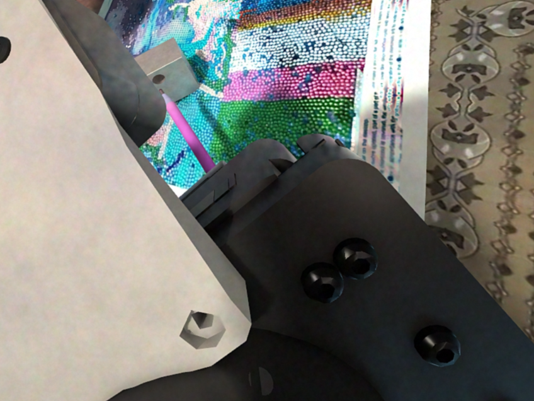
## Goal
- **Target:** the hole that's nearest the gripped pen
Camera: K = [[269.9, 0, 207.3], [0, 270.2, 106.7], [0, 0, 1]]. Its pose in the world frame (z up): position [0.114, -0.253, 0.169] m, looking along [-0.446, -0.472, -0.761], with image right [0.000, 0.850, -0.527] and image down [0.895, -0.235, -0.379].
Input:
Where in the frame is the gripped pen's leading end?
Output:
[160, 89]
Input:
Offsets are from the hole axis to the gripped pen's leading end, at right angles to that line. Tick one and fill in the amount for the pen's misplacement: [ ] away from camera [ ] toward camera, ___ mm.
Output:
Toward camera, 8 mm
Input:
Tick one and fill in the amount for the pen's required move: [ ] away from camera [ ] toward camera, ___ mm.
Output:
Away from camera, 8 mm
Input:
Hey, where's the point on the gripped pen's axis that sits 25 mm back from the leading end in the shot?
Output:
[175, 114]
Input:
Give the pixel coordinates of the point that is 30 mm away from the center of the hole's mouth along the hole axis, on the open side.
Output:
[168, 108]
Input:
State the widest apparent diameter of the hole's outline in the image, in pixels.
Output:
13 px
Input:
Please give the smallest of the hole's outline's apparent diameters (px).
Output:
9 px
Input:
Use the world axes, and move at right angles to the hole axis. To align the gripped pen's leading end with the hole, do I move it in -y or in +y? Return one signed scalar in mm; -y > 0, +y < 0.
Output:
3
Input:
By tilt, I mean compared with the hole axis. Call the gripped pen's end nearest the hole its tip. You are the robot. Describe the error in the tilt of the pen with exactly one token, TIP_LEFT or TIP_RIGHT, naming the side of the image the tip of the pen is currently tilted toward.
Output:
TIP_LEFT
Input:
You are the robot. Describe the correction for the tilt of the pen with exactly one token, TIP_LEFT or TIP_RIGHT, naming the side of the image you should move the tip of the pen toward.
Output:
TIP_RIGHT
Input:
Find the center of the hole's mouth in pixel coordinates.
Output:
[158, 79]
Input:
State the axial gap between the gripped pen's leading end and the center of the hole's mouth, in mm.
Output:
19 mm
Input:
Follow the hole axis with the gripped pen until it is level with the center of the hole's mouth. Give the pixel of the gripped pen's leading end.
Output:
[154, 72]
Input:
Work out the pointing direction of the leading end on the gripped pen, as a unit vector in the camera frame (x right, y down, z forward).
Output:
[-0.50, -0.67, 0.55]
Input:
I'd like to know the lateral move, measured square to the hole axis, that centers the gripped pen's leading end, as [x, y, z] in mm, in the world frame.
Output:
[1.1, -2.6, -7.7]
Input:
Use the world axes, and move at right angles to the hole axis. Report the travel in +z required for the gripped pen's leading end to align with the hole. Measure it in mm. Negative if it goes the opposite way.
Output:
-8
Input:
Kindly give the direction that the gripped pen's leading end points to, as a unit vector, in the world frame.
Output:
[-0.84, -0.53, 0.10]
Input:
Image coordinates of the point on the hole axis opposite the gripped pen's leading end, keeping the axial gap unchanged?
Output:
[164, 96]
